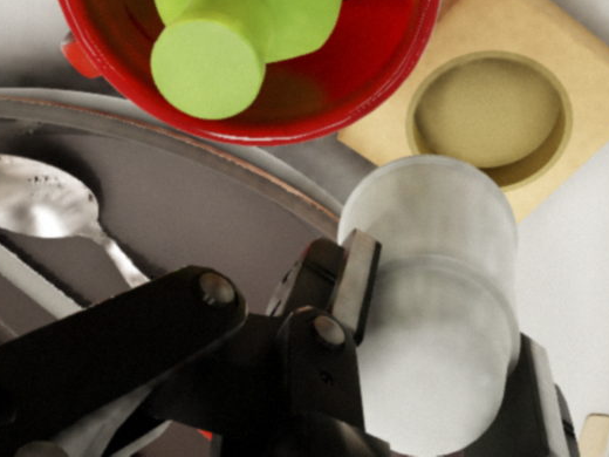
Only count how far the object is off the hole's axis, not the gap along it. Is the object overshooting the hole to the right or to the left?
left
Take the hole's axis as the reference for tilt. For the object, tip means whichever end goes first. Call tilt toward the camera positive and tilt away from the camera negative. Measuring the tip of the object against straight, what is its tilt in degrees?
-15°
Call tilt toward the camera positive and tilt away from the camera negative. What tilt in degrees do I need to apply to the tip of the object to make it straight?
+15°
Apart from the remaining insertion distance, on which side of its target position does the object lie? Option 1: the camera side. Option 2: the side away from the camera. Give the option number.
1
